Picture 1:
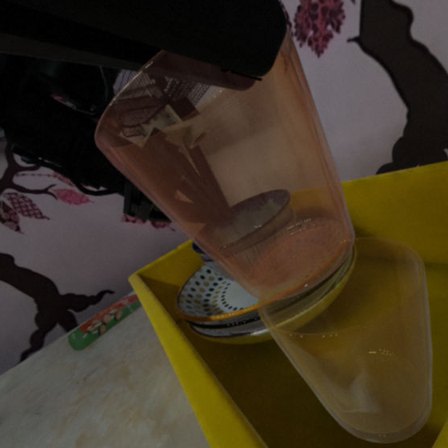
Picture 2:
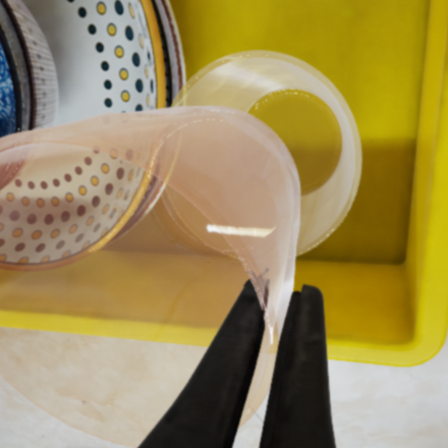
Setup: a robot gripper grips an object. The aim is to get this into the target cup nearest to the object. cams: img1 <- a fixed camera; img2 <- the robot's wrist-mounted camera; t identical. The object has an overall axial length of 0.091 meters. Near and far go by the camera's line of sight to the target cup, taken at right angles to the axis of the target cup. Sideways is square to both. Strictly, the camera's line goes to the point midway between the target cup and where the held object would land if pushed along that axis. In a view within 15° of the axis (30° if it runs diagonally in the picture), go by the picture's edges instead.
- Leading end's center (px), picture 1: [297, 258]
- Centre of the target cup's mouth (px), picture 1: [329, 276]
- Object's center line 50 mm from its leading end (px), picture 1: [245, 176]
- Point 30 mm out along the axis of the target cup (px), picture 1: [310, 226]
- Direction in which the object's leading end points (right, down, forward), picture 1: [0.54, 0.76, 0.35]
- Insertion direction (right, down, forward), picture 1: [0.41, 0.85, 0.33]
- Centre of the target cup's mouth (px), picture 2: [255, 165]
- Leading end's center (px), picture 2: [222, 189]
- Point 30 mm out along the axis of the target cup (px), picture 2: [235, 176]
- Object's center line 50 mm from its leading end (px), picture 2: [169, 244]
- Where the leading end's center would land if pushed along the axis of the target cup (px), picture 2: [232, 182]
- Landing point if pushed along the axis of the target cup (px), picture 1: [307, 281]
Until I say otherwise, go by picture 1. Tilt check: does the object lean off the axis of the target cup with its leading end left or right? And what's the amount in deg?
Right, 8°
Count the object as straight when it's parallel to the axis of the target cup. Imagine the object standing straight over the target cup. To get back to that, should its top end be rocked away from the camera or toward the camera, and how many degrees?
Away from the camera, 4 degrees.
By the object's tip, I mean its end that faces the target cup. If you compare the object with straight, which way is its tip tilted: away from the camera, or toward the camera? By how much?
Away from the camera, 4 degrees
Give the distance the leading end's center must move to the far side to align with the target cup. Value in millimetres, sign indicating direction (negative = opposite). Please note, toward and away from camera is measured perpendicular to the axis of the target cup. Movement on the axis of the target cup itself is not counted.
-3.7
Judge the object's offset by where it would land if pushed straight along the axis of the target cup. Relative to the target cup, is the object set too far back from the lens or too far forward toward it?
Too far back from the lens, 3.7 mm.
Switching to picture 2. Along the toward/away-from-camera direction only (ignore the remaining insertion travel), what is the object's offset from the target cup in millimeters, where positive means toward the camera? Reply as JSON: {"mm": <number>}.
{"mm": -12.2}
